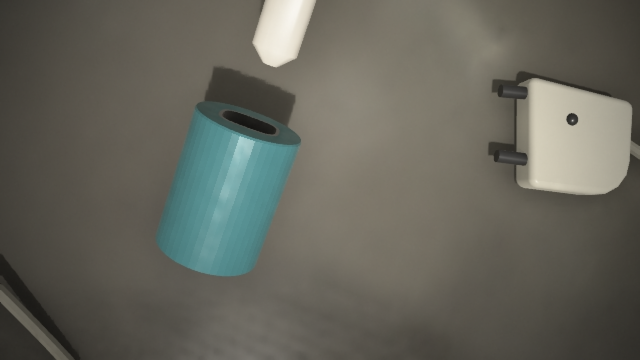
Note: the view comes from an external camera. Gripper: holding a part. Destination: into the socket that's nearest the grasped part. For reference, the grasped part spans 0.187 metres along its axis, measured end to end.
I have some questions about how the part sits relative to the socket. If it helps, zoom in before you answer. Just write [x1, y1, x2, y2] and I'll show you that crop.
[170, 0, 370, 200]
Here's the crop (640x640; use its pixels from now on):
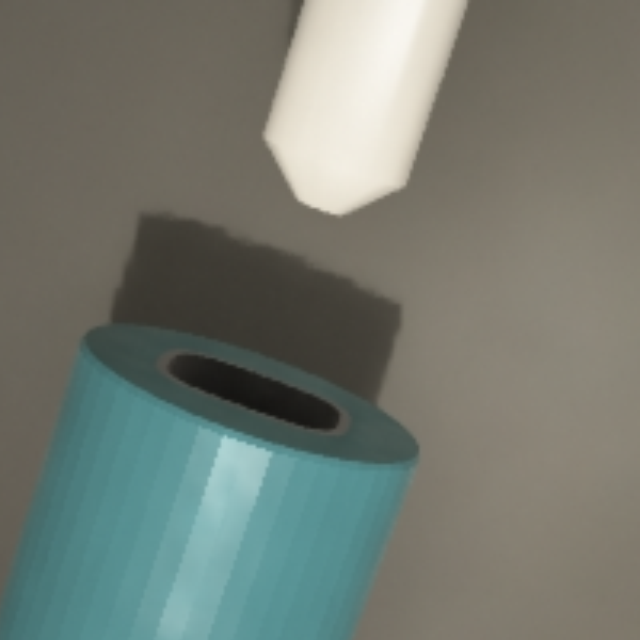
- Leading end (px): (320, 205)
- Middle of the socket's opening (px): (255, 391)
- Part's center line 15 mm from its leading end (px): (379, 23)
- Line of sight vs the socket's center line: 76.8°
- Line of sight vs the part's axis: 80.5°
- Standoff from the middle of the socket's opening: 18 mm
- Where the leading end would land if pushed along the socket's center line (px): (252, 405)
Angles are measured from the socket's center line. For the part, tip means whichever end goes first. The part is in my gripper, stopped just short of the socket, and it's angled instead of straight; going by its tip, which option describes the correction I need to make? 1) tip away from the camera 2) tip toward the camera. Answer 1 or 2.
2
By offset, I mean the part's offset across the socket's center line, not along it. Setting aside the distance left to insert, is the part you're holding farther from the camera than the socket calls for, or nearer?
Nearer
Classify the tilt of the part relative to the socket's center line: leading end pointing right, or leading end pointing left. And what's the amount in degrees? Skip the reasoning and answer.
Right, 0.9°
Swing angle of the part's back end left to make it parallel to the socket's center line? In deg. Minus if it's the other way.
-0.9
